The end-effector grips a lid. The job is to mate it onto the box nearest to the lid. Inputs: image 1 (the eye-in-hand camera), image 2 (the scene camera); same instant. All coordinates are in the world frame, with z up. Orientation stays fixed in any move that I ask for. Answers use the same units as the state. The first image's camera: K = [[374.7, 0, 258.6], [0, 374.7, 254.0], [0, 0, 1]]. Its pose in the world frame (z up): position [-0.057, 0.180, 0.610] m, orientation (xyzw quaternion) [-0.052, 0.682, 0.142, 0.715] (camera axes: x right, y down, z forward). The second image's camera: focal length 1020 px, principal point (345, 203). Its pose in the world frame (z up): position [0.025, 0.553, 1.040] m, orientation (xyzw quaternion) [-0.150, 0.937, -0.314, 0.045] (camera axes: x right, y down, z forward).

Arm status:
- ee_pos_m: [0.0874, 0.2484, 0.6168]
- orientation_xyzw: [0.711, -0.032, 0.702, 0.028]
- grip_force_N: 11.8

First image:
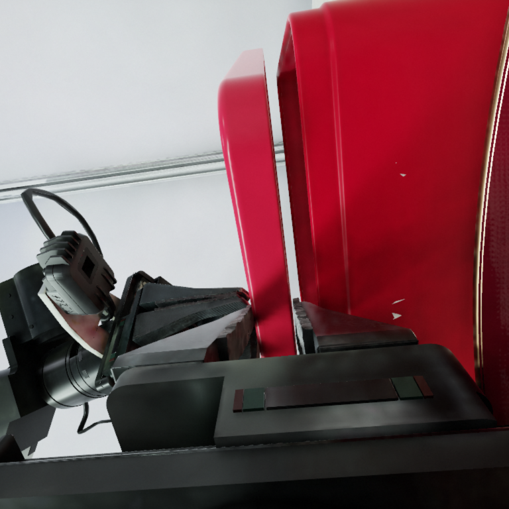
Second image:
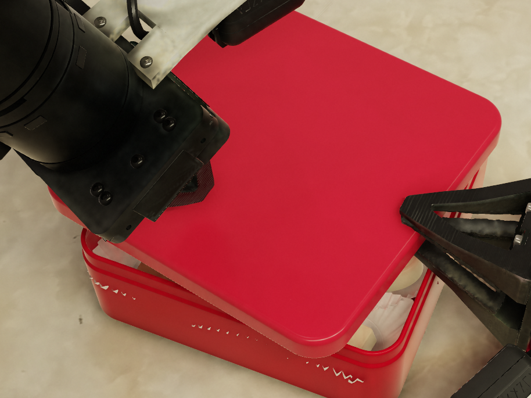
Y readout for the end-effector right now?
0.2484
